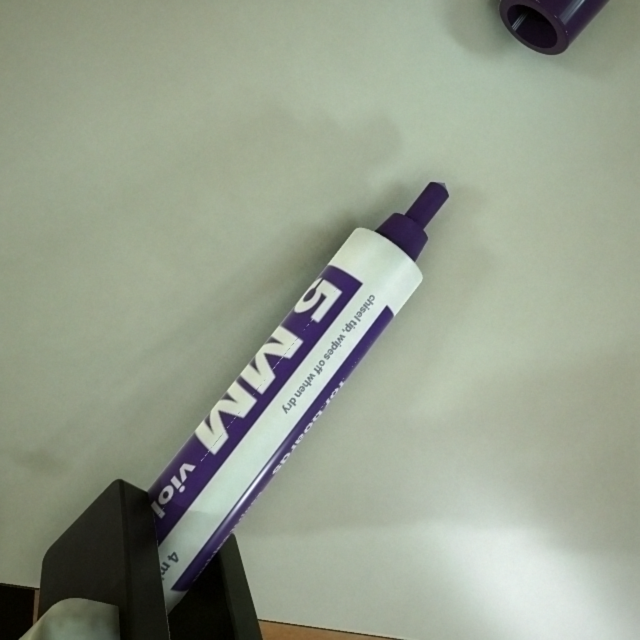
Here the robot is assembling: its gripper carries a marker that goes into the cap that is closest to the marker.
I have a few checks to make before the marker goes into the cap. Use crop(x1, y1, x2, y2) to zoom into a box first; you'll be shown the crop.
crop(260, 0, 640, 380)
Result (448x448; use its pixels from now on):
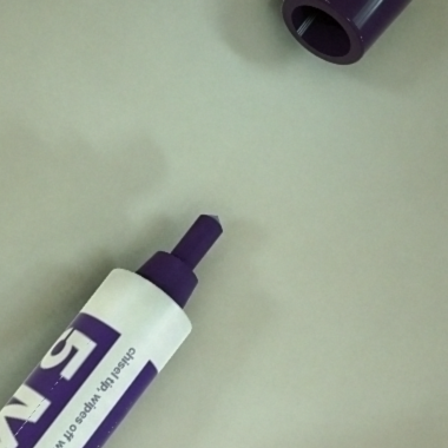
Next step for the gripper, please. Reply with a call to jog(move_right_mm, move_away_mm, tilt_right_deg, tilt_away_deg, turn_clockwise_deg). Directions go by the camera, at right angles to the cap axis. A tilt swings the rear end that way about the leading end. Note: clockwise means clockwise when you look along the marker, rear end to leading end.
jog(-5.1, -5.5, 0, 13, 0)
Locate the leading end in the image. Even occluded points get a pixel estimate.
x=217, y=215
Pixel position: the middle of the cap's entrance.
x=320, y=31
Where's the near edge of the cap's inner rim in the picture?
x=331, y=16
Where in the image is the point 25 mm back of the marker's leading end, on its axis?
x=131, y=326
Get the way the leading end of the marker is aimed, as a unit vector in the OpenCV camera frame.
[0.61, -0.78, 0.11]
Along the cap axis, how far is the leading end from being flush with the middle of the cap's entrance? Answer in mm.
31.4 mm
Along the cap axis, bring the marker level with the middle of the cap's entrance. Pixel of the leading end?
x=334, y=64
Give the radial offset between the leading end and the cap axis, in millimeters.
7.5
